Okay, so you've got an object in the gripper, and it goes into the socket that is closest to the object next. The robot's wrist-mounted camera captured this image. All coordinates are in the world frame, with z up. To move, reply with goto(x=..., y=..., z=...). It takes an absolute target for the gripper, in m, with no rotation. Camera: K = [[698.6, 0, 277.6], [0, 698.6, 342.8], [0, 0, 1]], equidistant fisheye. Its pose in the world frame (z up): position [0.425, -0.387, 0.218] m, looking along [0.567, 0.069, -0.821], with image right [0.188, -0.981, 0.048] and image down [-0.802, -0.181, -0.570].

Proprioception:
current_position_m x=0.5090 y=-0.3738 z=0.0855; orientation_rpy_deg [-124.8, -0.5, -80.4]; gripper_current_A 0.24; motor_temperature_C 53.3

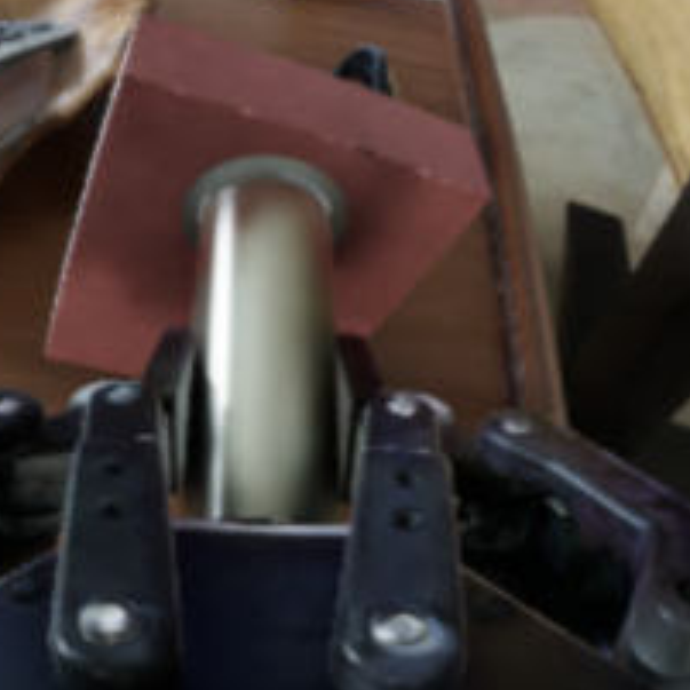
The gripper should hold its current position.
goto(x=0.5090, y=-0.3738, z=0.0855)
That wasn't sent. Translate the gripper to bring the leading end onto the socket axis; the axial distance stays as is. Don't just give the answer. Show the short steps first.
Now at x=0.5090 y=-0.3738 z=0.0855
Move by x=-0.0001 y=0.0002 z=-0.0002
x: 0.5090 - 0.0001 = 0.5089
y: -0.3738 + 0.0002 = -0.3736
z: 0.0855 - 0.0002 = 0.0853
So: goto(x=0.5089, y=-0.3736, z=0.0853)
